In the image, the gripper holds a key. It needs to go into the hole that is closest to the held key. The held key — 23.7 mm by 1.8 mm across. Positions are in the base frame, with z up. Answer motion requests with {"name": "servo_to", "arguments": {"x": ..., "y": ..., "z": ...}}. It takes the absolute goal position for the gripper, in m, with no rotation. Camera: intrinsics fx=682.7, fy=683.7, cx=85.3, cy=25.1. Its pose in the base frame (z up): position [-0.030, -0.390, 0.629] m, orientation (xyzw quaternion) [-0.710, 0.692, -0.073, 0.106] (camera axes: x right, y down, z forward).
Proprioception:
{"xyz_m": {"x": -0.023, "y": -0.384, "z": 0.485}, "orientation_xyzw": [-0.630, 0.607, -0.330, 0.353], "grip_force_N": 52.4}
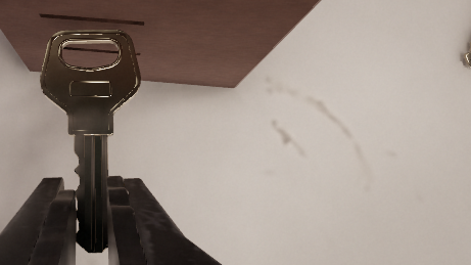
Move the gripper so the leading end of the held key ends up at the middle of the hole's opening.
{"name": "servo_to", "arguments": {"x": -0.021, "y": -0.384, "z": 0.487}}
